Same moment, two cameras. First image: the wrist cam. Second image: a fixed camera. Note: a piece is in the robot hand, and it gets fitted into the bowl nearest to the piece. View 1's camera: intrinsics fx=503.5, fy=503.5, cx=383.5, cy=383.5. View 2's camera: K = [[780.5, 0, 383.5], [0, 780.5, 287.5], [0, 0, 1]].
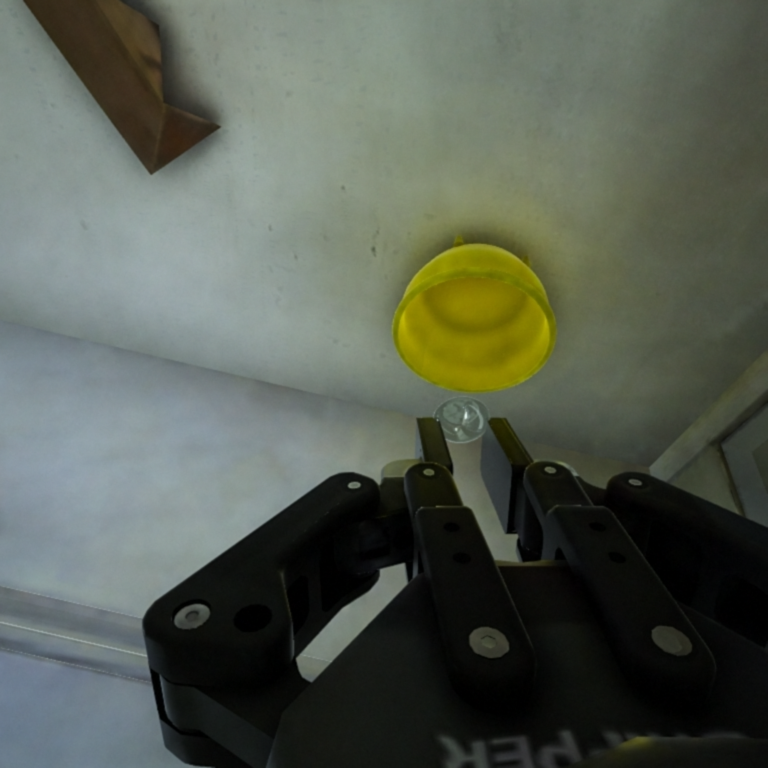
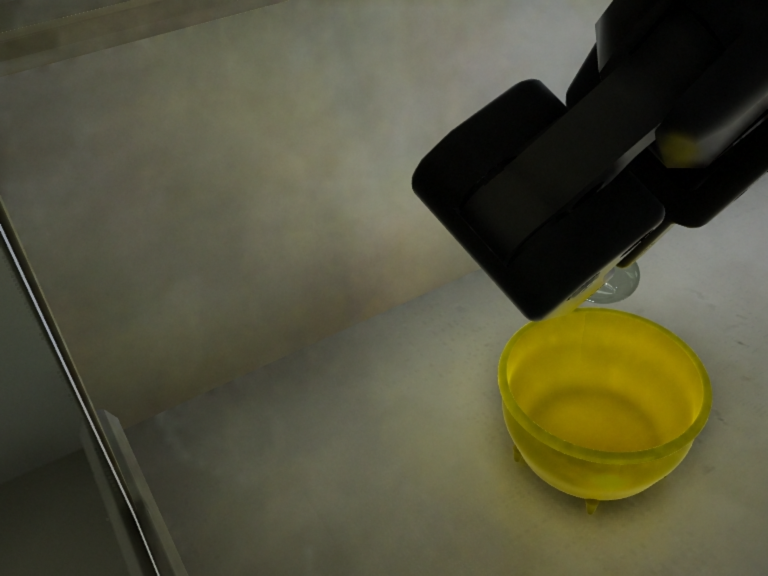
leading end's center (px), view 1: (460, 411)
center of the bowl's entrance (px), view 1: (471, 339)
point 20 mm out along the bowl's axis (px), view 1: (468, 379)
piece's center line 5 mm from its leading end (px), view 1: (462, 423)
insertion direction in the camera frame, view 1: [0.17, -0.73, 0.66]
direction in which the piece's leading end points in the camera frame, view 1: [-0.01, -0.71, 0.71]
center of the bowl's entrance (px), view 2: (602, 374)
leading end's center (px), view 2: (600, 282)
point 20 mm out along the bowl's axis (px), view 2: (611, 323)
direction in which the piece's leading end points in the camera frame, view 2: [0.17, 0.65, 0.74]
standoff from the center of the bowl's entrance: 29.8 mm
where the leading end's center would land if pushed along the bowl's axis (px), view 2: (588, 361)
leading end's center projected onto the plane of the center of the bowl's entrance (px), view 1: (465, 351)

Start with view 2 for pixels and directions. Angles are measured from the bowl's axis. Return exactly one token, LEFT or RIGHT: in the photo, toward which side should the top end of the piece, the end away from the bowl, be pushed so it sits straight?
RIGHT

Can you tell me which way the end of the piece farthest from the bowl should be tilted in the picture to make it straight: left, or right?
Right

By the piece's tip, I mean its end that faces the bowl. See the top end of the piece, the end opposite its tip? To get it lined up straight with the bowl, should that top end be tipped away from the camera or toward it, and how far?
Away from the camera, 10 degrees.

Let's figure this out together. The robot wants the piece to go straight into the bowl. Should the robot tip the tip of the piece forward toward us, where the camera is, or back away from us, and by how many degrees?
Forward toward us, 10 degrees.

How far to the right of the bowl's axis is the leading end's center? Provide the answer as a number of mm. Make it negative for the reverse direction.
-4.3

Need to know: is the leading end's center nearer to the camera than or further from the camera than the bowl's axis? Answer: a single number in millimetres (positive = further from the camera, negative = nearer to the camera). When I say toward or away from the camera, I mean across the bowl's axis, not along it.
4.4

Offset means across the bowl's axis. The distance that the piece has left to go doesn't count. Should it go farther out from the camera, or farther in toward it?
Farther in toward the camera, 4.4 mm.

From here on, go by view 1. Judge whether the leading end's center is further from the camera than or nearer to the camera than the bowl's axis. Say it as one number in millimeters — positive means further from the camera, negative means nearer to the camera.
6.0

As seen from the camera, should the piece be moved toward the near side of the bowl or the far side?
near

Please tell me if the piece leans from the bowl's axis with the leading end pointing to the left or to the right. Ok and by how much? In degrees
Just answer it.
left, 10°

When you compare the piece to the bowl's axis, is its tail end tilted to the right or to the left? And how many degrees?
right, 10°
